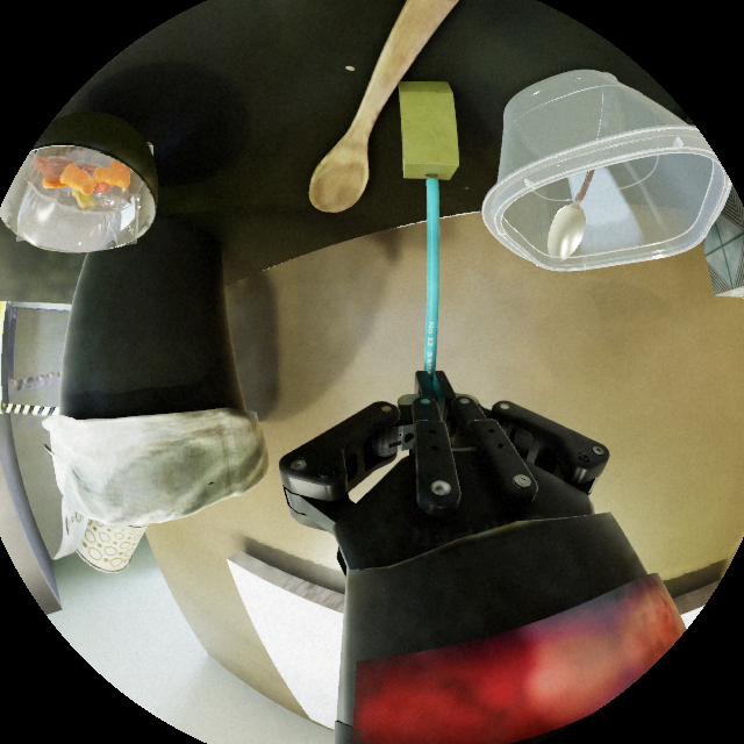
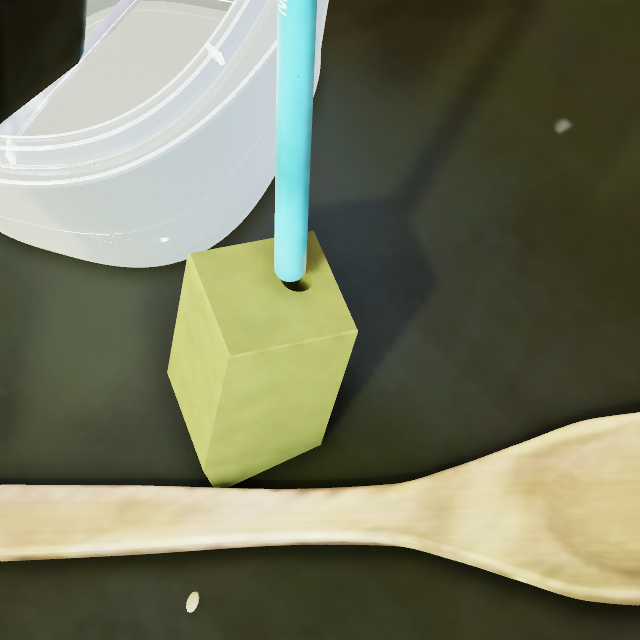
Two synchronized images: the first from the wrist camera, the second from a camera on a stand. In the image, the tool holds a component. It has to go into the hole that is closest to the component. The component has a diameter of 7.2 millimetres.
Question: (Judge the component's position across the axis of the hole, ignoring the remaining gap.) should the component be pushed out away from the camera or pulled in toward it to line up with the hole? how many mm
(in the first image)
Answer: pushed out away from the camera, 2.4 mm
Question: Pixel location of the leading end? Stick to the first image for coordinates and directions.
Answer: (432, 179)
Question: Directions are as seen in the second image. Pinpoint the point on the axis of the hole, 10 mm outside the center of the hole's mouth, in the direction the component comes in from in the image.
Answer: (304, 251)
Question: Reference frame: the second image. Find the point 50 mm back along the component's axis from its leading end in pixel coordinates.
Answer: (293, 134)
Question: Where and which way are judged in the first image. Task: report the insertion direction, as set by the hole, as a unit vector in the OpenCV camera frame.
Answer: [-0.02, -0.92, -0.39]
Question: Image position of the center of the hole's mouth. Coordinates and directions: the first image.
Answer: (431, 175)
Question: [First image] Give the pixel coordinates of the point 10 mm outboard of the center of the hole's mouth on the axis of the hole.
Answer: (432, 190)
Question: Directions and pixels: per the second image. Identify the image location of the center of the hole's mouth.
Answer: (297, 277)
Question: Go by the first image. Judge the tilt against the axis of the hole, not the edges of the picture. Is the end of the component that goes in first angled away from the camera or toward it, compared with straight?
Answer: away
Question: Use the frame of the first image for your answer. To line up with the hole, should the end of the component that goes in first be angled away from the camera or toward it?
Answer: toward
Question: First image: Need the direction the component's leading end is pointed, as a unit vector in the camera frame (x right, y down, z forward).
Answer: [0.01, -0.97, -0.25]
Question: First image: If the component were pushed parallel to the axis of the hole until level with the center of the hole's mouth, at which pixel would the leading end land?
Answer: (432, 174)
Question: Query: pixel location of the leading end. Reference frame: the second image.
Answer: (289, 270)
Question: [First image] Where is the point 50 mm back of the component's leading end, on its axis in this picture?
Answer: (433, 257)
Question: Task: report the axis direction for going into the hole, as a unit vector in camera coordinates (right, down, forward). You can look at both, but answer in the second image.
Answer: [-0.17, 0.58, 0.80]
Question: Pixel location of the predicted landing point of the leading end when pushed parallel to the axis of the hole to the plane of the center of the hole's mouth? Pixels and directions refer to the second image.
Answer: (287, 280)
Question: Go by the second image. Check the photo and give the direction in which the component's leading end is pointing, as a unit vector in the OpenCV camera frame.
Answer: [-0.03, 0.52, 0.85]
